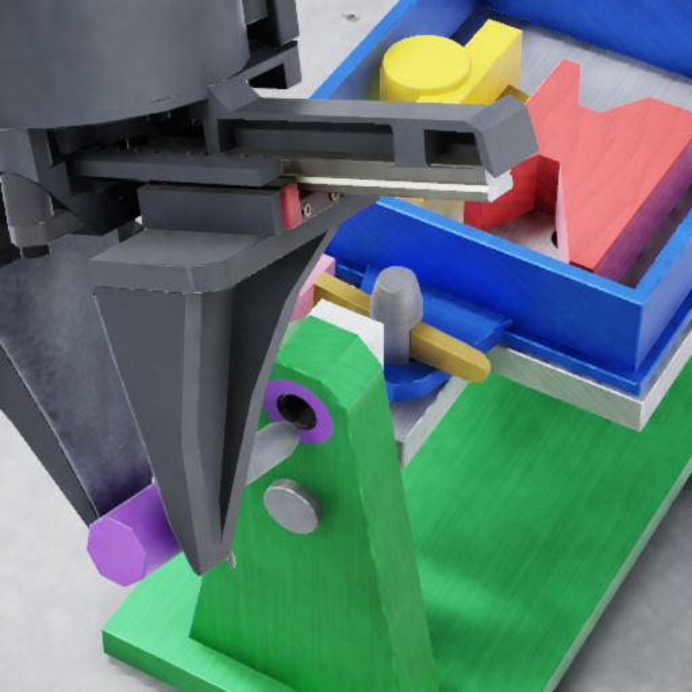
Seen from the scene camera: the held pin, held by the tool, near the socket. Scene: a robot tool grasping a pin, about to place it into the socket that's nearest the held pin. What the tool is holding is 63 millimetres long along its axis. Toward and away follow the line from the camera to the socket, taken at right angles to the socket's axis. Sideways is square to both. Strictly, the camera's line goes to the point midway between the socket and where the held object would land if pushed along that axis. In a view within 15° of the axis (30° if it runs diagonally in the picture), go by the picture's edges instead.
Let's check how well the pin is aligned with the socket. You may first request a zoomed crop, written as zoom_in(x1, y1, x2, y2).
zoom_in(190, 350, 330, 490)
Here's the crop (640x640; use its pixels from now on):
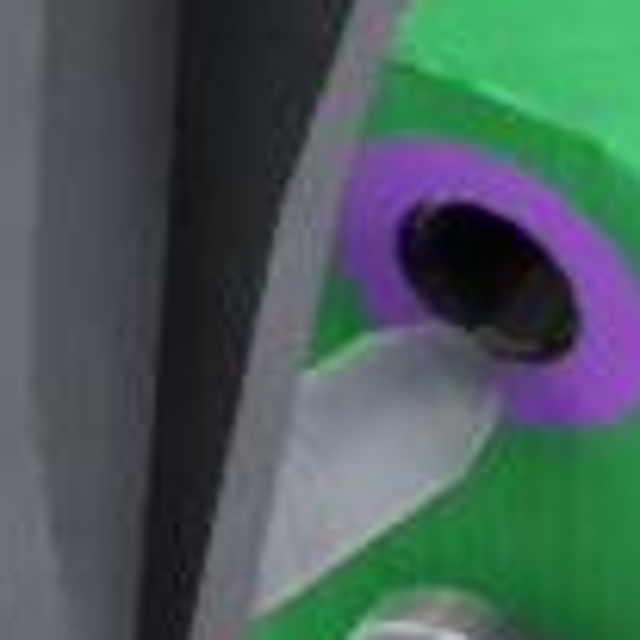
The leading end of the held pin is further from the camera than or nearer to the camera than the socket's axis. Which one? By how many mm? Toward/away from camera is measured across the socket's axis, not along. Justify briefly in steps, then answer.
Leading end at [452, 378], socket at [489, 279]
Gap along the axis ≈ 3.4 mm
Pushed straight in, it lands at [489, 331]
Its miss has a component of 42.1 px further from the camera
Scale that way ≈ 12.29 px/mm
Offset = 42.1 / 12.29 = 3.4 mm
=> further, 3.4 mm
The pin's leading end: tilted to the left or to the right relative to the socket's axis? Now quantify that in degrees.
right, 12°
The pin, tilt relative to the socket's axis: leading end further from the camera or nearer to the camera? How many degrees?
further, 16°
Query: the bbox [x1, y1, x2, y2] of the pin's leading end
[393, 313, 513, 443]
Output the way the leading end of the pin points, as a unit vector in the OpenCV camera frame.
[0.51, -0.34, 0.79]
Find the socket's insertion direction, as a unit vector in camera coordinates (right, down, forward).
[0.49, -0.63, 0.61]
